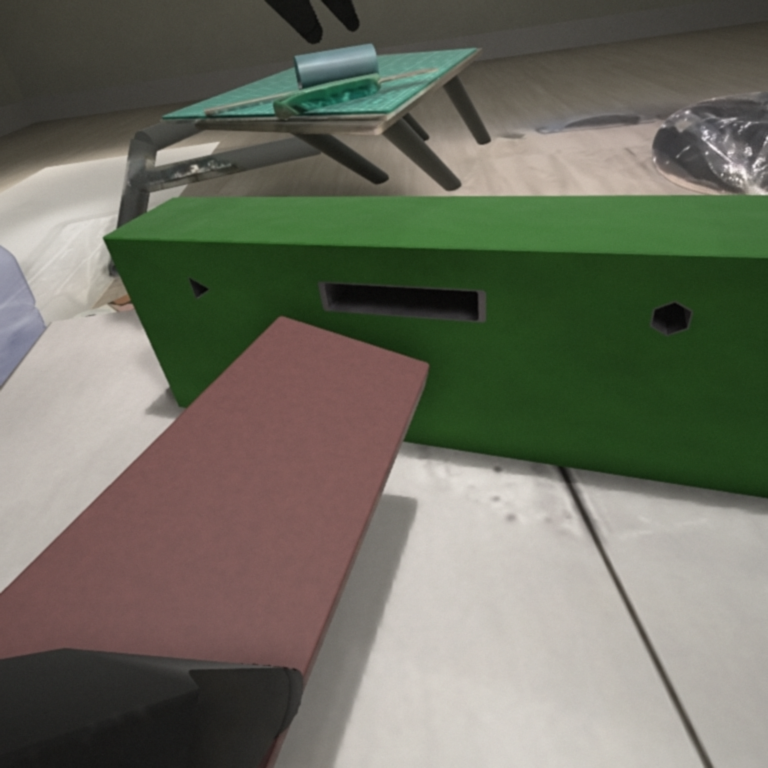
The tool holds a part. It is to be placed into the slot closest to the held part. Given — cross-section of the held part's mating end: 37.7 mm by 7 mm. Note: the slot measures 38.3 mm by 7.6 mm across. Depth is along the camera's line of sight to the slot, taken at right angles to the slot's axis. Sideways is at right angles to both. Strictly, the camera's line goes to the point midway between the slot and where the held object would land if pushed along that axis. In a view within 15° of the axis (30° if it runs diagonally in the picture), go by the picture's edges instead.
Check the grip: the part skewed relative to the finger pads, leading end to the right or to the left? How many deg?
Right, 0.9°

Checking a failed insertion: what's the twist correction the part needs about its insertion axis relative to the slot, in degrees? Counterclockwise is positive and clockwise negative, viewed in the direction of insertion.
15.3°

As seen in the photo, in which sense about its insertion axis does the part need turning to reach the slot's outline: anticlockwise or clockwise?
anticlockwise

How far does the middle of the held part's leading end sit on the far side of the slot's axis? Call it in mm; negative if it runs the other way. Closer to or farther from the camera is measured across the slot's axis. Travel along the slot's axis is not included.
7.1

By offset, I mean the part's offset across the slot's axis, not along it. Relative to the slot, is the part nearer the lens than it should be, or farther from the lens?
Farther

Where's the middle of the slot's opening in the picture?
[398, 301]

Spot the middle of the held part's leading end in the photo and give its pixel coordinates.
[352, 350]

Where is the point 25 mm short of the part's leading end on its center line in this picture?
[304, 421]

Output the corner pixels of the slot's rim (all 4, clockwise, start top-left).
[323, 282], [478, 291], [478, 320], [329, 309]

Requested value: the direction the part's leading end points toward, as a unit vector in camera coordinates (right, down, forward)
[0.33, -0.60, 0.73]

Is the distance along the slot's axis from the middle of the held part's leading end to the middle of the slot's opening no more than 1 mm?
No

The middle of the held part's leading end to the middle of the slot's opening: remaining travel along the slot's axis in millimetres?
15.8 mm

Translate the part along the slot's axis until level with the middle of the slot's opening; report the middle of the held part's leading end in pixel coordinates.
[376, 314]

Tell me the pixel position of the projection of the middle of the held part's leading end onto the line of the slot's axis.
[376, 336]
